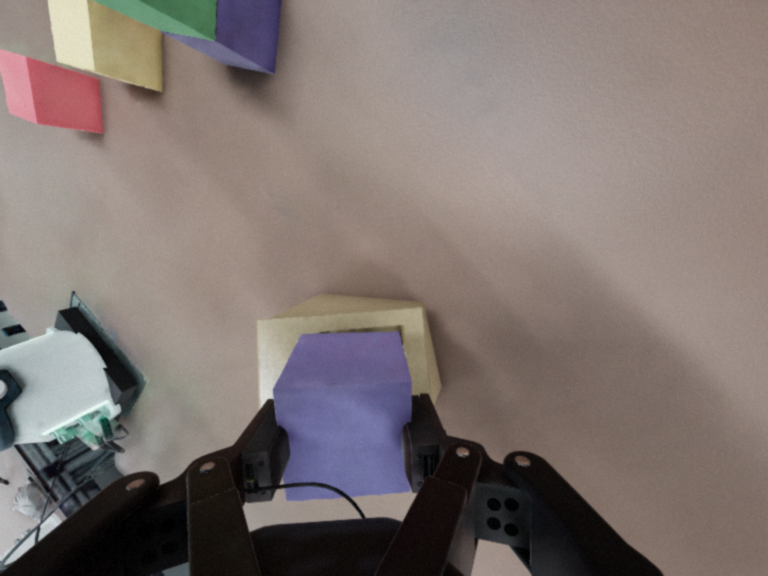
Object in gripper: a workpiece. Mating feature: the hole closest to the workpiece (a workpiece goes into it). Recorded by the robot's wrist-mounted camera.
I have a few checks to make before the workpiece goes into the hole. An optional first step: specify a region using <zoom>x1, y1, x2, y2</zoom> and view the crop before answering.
<zoom>220, 270, 440, 490</zoom>
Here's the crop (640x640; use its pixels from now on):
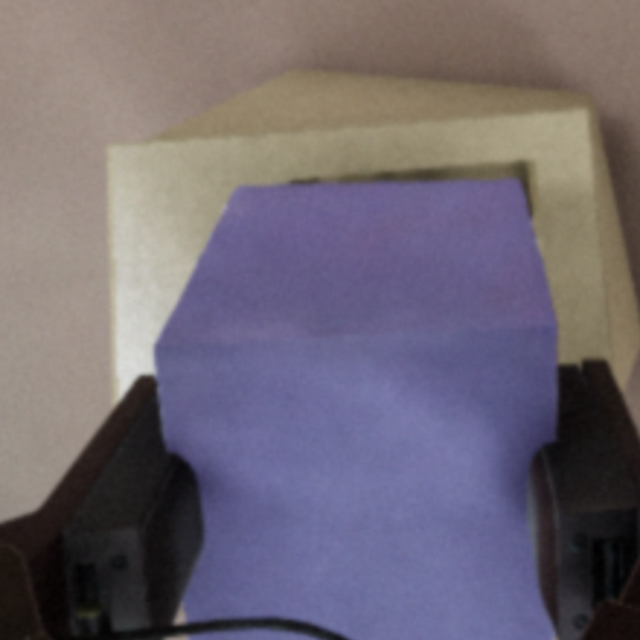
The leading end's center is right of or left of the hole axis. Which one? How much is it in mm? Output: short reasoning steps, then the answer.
Leading end at x=383, y=302, hole at x=419, y=295
Gap along the axis ≈ 26.4 mm
Pushed straight in, it lands at x=385, y=287
Its miss has a component of 33.6 px left
Scale that way ≈ 4.05 px/mm
Offset = 33.6 / 4.05 = 8.3 mm
So: left, 8.3 mm
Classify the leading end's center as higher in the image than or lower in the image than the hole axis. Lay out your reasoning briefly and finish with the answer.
Leading end at x=383, y=302, hole at x=419, y=295
Gap along the axis ≈ 26.4 mm
Pushed straight in, it lands at x=385, y=287
Its miss has a component of 8.6 px up in the image
Scale that way ≈ 4.15 px/mm
Offset = 8.6 / 4.15 = 2.1 mm
So: higher
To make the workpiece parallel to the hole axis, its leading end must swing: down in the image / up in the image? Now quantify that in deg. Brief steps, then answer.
Leading end at x=383, y=302
50 mm back along its center line: x=369, y=464
If it were straight, that would be at x=377, y=345
The difference has a component of 125.7 px down in the image
At about 6.47 px/mm, that's 125.7 / 6.47 = 19.4 mm
Its back end leans asin(19.4 / 50) = 23° that way, so its leading end points up in the image
So: down, 23°
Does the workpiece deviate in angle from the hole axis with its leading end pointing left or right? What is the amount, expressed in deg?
right, 1°
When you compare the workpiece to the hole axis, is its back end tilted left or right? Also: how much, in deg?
left, 1°
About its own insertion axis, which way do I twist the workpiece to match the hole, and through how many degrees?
Counterclockwise, through 3 degrees.
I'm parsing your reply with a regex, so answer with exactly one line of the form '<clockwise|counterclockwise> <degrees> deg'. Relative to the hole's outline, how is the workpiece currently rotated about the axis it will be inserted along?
clockwise 3 deg
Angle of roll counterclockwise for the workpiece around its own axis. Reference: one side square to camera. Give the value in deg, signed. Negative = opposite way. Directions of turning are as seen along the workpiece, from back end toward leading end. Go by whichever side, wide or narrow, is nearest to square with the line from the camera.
6
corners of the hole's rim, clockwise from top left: x=281, y=179, x=535, y=159, x=558, y=412, x=294, y=441
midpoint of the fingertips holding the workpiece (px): x=377, y=405
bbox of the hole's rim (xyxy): [281, 159, 558, 441]
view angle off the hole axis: 7°
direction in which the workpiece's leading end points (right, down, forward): [-0.06, -0.25, 0.97]
